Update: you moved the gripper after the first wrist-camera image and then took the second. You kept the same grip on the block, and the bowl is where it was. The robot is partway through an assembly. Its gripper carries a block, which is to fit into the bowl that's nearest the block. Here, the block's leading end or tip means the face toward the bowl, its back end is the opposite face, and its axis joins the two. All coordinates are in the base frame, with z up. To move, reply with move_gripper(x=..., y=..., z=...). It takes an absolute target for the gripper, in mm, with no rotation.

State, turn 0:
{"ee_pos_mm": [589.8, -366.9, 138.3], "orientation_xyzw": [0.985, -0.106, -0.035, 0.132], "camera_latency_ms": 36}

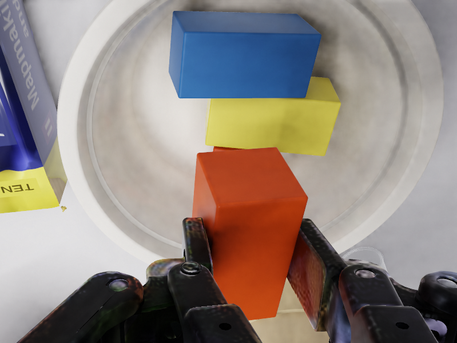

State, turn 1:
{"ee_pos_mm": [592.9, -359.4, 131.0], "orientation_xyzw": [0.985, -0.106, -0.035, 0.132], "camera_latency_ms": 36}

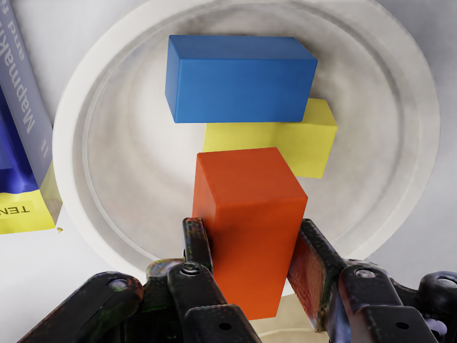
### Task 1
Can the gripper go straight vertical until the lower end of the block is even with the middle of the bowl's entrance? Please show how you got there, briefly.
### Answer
Now at [592.9, -359.4, 131.0]
Move by [0.0, 0.0, -24.1]
x: 592.9 + 0.0 = 592.9
y: -359.4 + 0.0 = -359.4
z: 131.0 - 24.1 = 106.9
Answer: move_gripper(x=592.9, y=-359.4, z=106.9)
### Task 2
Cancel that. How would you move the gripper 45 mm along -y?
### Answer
move_gripper(x=592.9, y=-404.4, z=131.0)
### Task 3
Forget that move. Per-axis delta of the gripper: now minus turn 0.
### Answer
[3.1, 7.5, -7.3]
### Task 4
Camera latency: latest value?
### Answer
36 ms
